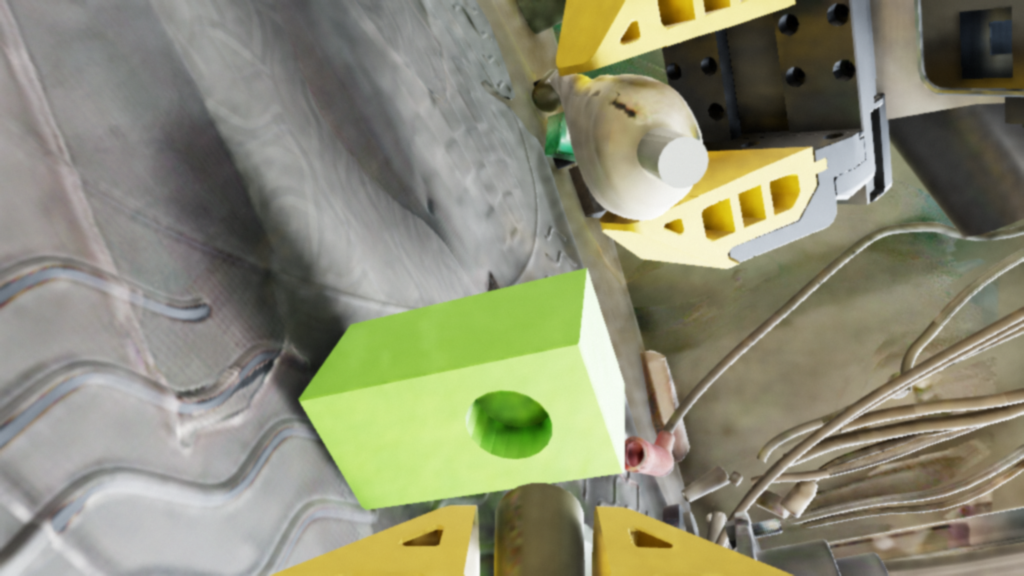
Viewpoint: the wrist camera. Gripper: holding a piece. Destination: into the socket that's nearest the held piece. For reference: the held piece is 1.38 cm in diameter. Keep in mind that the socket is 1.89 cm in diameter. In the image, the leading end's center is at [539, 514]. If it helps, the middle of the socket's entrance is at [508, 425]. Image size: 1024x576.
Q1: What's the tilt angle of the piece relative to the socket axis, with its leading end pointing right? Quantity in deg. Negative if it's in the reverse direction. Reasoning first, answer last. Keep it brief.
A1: Leading end at [539, 514]
10 mm back along its center line: [539, 567]
If it were straight, that would be at [531, 568]
The difference has a component of 7.6 px right
At about 6.99 px/mm, that's 7.6 / 6.99 = 1.1 mm
Its tail end leans asin(1.1 / 10) = 6° that way, so its leading end points left
Answer: -6
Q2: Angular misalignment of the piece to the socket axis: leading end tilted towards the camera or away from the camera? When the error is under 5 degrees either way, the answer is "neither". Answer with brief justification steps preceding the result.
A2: If it were straight, the piece would be seen about 48° from end-on
It's seen about 46° from end-on
Its tail end leans 48 - 46 = 2° towards the camera, so its leading end points away from the camera
Answer: neither
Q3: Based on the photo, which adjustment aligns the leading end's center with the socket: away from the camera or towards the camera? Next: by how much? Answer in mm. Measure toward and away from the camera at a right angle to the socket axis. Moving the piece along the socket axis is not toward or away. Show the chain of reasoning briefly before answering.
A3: Leading end at [539, 514], socket at [508, 425]
Gap along the axis ≈ 34.5 mm
Pushed straight in, it lands at [557, 382]
Its miss has a component of 52.3 px towards the camera
Scale that way ≈ 3.73 px/mm
Offset = 52.3 / 3.73 = 14.0 mm
Answer: 14.0 mm away
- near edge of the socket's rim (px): [514, 391]
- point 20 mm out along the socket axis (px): [492, 495]
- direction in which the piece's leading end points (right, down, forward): [0.03, -0.44, 0.89]
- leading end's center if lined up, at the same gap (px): [477, 560]
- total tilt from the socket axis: 7 degrees
